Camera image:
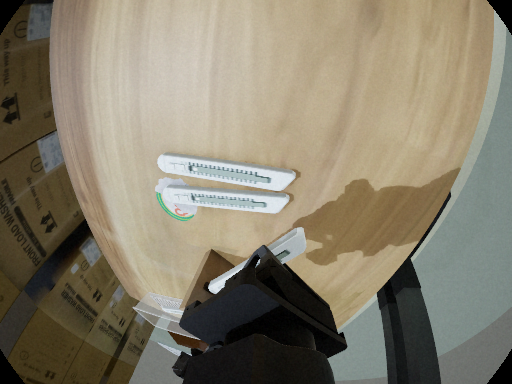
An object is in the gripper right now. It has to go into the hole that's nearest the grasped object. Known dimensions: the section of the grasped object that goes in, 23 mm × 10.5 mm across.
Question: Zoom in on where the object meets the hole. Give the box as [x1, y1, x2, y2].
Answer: [170, 250, 270, 350]
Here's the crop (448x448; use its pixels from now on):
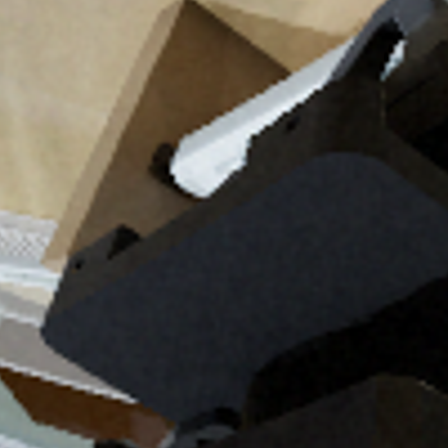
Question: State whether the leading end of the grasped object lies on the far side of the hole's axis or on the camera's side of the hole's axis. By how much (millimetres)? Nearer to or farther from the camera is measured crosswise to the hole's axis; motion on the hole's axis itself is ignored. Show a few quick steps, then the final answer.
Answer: Leading end at (192, 177), hole at (187, 177)
Gap along the axis ≈ 6.1 mm
Pushed straight in, it lands at (181, 181)
Its miss has a component of 6.3 px towards the camera
Scale that way ≈ 2.66 px/mm
Offset = 6.3 / 2.66 = 2.4 mm
So: Camera's side, 2.4 mm
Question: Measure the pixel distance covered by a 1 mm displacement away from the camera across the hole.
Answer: 2.6
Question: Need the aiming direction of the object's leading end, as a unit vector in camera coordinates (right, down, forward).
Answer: [-0.66, 0.58, 0.47]
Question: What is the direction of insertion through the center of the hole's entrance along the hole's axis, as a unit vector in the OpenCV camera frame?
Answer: [-0.68, 0.53, 0.50]
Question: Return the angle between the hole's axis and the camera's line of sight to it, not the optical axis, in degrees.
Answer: 36°
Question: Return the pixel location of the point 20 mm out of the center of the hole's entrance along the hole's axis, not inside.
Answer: (224, 163)
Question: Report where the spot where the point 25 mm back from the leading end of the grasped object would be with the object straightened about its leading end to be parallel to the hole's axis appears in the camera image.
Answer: (242, 158)
